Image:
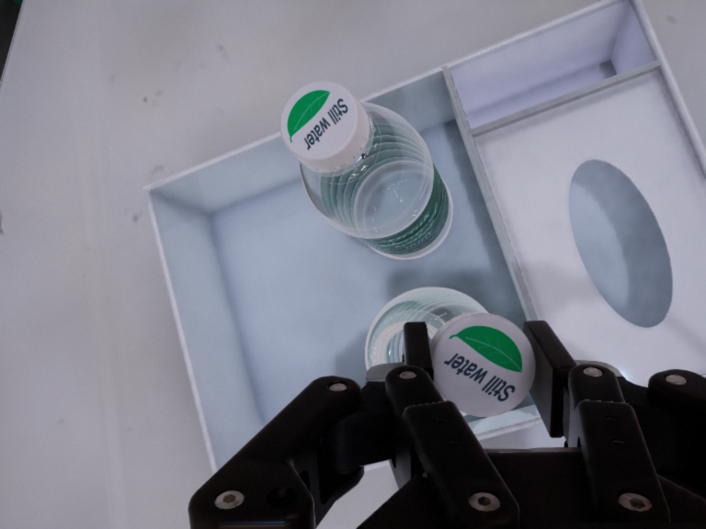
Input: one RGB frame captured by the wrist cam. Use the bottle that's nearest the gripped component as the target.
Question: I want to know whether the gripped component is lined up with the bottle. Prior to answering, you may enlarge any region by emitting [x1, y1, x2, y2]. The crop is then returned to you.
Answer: [330, 199, 660, 529]
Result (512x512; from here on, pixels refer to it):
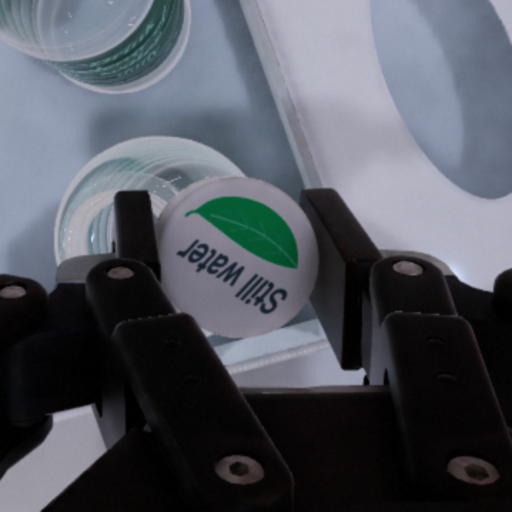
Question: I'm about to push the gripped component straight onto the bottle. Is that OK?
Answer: No. Swing the gripped component's back end 12° to the left, pivoting on its leading end. Shift the gripped component 24 mm to the left and 1 mm toward the top of the picture. Then guide it straight on.
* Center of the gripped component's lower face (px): (227, 253)
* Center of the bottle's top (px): (118, 245)
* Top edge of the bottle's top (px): (117, 188)
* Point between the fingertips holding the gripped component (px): (223, 234)
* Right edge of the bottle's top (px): (175, 246)
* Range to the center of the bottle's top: 22.1 cm
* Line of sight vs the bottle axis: 10°
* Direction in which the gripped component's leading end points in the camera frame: [0.04, 0.11, 0.99]
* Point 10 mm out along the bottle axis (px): (110, 246)
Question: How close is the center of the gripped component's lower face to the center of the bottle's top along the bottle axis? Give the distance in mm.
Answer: Hard to tell from nearly end-on: probably 0 to 22 mm. A look from the side would settle it.
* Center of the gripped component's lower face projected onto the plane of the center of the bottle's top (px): (228, 252)
